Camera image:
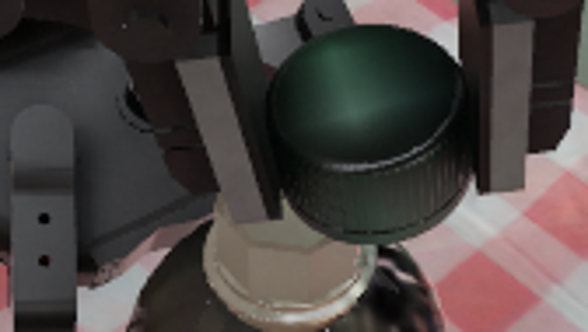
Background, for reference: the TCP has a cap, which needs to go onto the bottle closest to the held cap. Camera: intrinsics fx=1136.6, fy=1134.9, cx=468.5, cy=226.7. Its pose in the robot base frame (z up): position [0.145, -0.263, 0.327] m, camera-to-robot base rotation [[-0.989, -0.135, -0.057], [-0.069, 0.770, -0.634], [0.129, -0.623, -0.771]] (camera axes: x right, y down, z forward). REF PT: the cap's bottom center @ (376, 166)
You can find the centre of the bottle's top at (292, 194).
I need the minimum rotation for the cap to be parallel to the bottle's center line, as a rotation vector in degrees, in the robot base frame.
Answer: [5, -8, 0]
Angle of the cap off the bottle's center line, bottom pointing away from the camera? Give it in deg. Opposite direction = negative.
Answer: 4
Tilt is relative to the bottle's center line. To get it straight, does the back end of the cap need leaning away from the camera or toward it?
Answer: Away from the camera
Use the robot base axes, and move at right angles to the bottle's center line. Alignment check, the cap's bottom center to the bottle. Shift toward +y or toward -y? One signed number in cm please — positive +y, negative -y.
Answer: 0.09
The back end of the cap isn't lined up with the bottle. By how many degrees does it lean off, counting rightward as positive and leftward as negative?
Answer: -9°
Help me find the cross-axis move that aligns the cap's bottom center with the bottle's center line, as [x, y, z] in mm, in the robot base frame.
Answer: [12.9, 0.9, 0.0]
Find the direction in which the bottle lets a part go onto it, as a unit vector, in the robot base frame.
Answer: [0.00, 0.00, -1.00]
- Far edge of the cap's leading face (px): (378, 94)
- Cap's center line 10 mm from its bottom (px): (371, 125)
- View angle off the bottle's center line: 40°
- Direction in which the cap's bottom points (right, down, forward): [0.02, 0.56, 0.83]
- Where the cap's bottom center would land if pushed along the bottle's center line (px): (373, 201)
